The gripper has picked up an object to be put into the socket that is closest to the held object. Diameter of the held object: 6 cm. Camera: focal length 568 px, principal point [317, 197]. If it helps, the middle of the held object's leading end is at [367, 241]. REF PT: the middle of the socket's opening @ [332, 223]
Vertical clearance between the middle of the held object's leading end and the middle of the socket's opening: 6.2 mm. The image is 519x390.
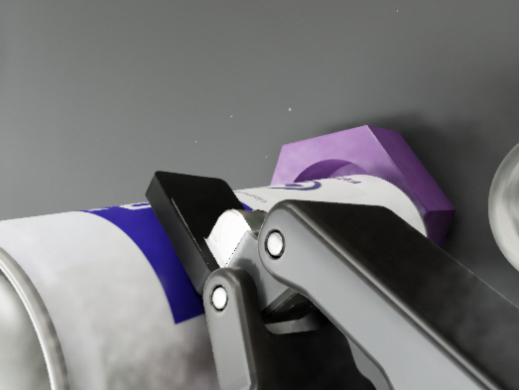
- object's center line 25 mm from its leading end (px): [339, 251]
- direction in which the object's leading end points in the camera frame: [0.53, -0.10, 0.84]
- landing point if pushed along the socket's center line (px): [374, 240]

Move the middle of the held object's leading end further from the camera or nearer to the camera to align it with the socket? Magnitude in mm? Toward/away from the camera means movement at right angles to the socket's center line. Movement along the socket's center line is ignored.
21.9 mm further

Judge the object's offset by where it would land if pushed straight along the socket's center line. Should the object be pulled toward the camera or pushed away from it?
pushed
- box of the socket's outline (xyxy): [281, 159, 389, 288]

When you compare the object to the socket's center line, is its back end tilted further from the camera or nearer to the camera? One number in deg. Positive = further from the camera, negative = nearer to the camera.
-1
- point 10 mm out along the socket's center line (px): [320, 224]

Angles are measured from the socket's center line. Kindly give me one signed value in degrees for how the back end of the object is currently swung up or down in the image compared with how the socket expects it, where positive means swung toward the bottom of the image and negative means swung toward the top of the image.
+6°
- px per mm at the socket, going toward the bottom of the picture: 2.1
